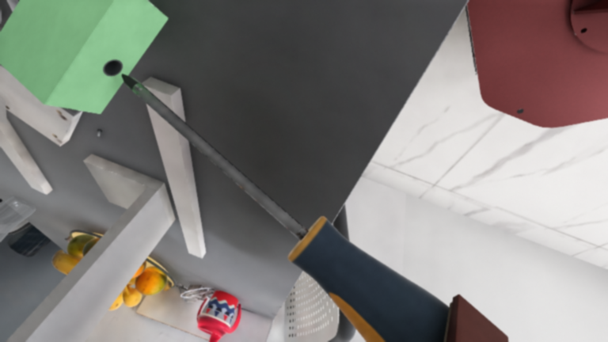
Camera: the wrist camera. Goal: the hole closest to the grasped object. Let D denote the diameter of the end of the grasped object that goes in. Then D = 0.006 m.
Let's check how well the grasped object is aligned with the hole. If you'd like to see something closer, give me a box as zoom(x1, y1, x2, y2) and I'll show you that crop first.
zoom(70, 40, 170, 140)
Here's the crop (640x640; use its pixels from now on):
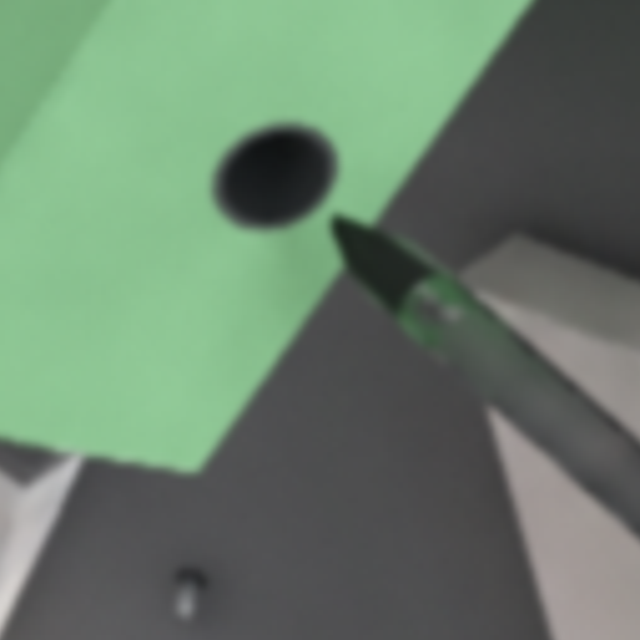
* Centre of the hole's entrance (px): (277, 178)
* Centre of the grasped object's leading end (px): (337, 220)
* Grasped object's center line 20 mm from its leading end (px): (500, 365)
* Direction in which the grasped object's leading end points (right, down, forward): [-0.76, -0.64, 0.11]
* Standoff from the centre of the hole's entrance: 6.3 mm
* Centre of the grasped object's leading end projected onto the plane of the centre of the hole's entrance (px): (285, 172)

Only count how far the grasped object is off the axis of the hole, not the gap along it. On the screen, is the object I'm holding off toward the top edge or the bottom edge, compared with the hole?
top

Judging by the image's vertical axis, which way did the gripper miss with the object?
Up

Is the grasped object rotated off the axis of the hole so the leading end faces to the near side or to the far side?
Far side

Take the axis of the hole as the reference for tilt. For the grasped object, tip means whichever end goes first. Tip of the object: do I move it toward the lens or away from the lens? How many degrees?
Toward the lens, 3.7°
